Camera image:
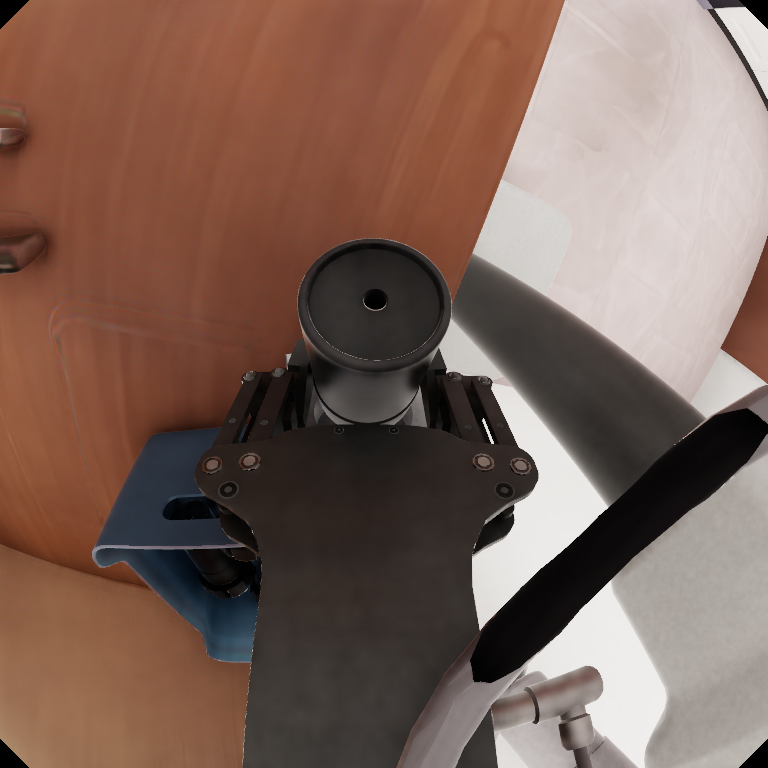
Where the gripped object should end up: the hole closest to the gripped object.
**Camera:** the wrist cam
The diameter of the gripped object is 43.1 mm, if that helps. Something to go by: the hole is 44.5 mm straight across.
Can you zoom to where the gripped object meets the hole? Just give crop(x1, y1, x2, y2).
crop(160, 110, 540, 490)
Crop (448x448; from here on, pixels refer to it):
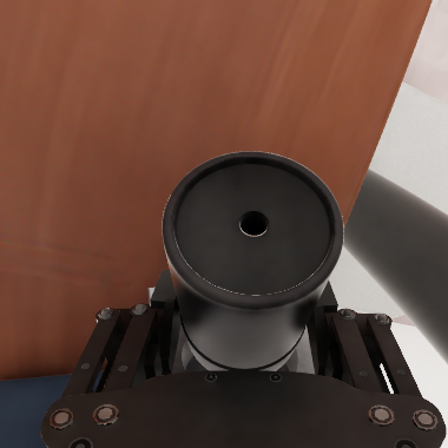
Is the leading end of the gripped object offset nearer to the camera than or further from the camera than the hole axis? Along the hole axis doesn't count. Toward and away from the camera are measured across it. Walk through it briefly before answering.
Leading end at (242, 324), hole at (240, 354)
Gap along the axis ≈ 9.3 mm
Pushed straight in, it lands at (240, 341)
Its miss has a component of 13.2 px further from the camera
Scale that way ≈ 1.96 px/mm
Offset = 13.2 / 1.96 = 6.7 mm
Answer: further
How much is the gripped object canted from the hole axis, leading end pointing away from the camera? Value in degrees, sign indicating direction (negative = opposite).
+26
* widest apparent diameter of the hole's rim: 116 px
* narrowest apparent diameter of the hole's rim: 89 px
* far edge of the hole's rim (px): (244, 313)
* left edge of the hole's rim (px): (182, 348)
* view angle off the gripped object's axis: 18°
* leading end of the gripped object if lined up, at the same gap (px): (241, 338)
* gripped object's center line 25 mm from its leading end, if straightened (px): (247, 273)
